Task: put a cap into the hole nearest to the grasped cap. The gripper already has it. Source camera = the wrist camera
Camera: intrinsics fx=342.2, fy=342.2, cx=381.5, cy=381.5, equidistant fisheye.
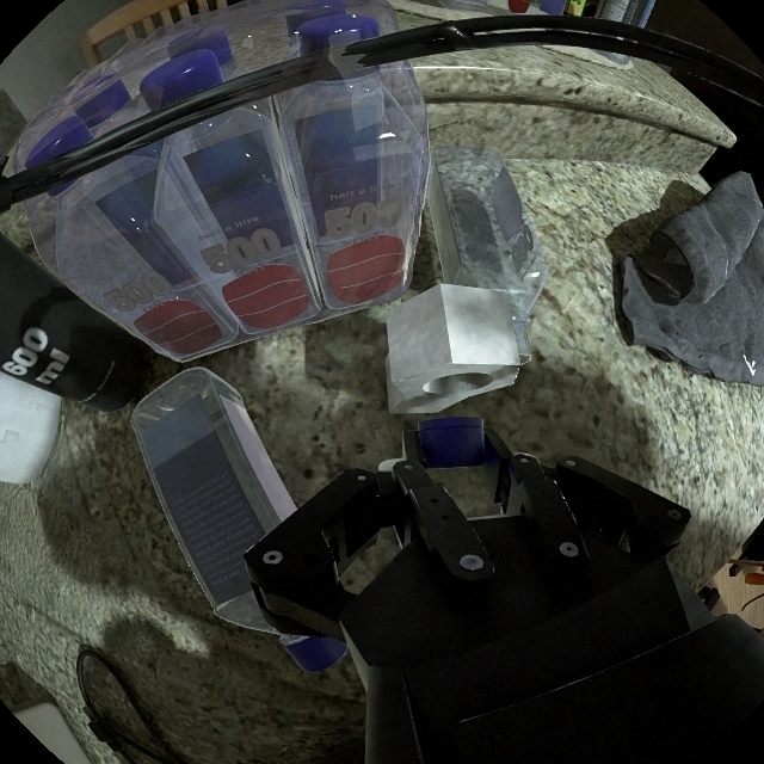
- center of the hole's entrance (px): (458,384)
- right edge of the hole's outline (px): (494,379)
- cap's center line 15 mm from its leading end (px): (451,453)
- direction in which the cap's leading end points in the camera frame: [-0.02, -0.96, 0.26]
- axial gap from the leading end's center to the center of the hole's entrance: 15.7 mm
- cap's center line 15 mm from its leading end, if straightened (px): (453,453)
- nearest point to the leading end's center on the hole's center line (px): (462,417)
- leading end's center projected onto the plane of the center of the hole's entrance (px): (446,391)
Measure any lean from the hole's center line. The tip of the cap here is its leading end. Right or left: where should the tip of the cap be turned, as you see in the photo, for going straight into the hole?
left
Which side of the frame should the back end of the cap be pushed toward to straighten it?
Right
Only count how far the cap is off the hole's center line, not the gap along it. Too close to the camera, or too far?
Too far.
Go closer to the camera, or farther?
Closer.
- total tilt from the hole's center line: 3.2°
